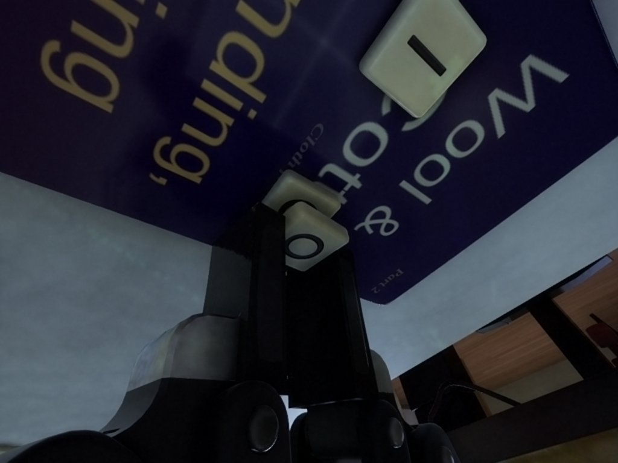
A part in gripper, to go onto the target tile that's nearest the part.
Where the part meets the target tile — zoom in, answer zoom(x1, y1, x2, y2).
zoom(240, 120, 390, 270)
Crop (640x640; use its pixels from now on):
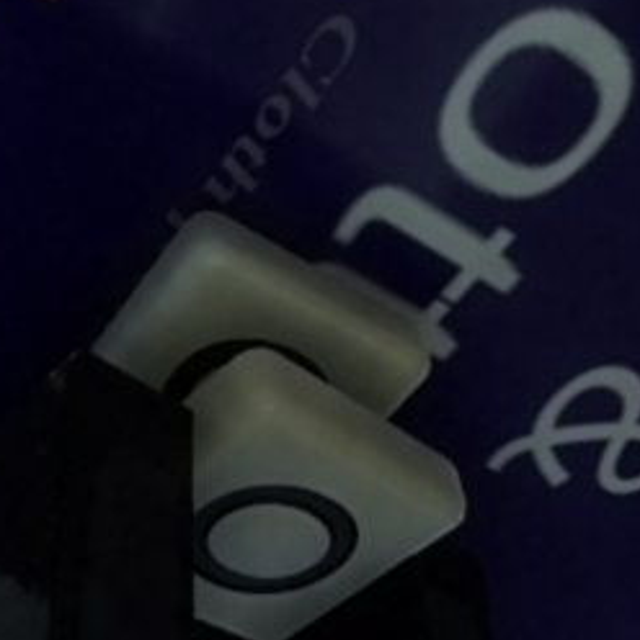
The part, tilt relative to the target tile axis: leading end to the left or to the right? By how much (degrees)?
1° right
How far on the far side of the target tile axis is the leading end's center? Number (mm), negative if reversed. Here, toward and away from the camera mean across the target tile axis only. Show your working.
Leading end at [261, 488], target tile at [245, 408]
Gap along the axis ≈ 5.2 mm
Pushed straight on, it lands at [251, 437]
Its miss has a component of 29.7 px further from the camera
Scale that way ≈ 11.2 px/mm
Offset = 29.7 / 11.2 = 2.7 mm
Answer: 2.7
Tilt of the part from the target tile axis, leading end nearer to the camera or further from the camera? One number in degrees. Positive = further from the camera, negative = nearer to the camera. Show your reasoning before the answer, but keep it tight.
If it were straight, the part would be seen about 44° from end-on
It's seen about 50° from end-on
Its back end leans 50 - 44 = 6° further from the camera, so its leading end points nearer to the camera
Answer: -6
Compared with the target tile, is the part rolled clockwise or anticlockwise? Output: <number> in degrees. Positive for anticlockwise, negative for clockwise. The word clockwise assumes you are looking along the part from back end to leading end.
-7
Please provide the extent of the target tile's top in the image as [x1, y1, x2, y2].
[44, 234, 446, 545]
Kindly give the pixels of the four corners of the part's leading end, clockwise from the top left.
[50, 510], [255, 335], [465, 467], [265, 606]
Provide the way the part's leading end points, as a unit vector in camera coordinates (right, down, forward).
[-0.13, -0.75, 0.64]
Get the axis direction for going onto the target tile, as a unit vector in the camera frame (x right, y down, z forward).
[-0.14, -0.68, 0.72]
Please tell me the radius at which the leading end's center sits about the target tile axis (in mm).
2.7
